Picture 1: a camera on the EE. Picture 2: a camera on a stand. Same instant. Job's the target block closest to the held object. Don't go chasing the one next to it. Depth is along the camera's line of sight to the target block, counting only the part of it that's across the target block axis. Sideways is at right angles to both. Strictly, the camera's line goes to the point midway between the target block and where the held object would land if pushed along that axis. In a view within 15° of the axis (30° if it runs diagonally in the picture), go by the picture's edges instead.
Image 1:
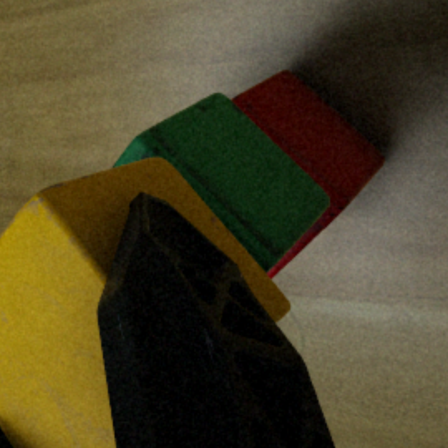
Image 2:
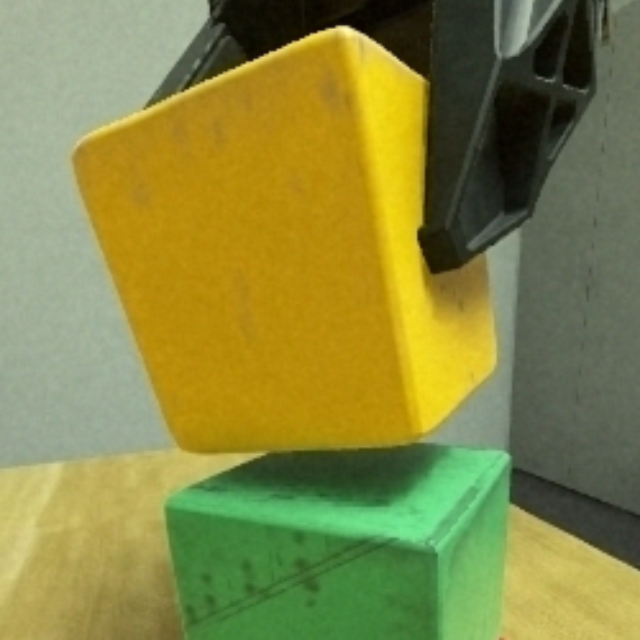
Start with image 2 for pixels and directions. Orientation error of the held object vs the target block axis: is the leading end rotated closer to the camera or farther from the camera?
Farther

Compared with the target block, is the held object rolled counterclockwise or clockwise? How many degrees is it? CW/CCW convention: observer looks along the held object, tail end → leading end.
Clockwise, 1°

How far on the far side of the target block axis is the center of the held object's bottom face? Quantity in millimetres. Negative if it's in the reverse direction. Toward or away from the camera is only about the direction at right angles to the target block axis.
9

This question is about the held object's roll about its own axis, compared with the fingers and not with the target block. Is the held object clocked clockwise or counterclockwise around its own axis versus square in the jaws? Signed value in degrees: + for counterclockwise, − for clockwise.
1

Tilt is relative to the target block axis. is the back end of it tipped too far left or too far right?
left

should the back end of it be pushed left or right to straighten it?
right

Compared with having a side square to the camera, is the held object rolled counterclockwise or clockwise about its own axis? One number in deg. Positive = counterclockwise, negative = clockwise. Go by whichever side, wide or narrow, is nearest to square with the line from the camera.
-31
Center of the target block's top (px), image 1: (153, 255)
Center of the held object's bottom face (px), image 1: (168, 284)
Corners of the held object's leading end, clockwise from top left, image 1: (164, 150), (297, 305), (172, 411), (62, 266)
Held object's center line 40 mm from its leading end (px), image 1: (45, 354)
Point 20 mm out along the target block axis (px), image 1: (100, 296)
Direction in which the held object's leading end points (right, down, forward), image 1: [0.53, -0.14, 0.83]
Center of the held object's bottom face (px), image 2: (353, 410)
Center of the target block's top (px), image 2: (358, 469)
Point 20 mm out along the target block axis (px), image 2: (352, 333)
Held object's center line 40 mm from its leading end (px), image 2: (289, 124)
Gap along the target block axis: 7 mm
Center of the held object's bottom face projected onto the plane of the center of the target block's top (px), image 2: (355, 454)
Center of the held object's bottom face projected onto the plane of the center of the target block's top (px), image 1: (186, 268)

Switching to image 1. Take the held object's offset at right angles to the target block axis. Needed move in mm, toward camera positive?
-5 mm

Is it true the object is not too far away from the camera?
Yes
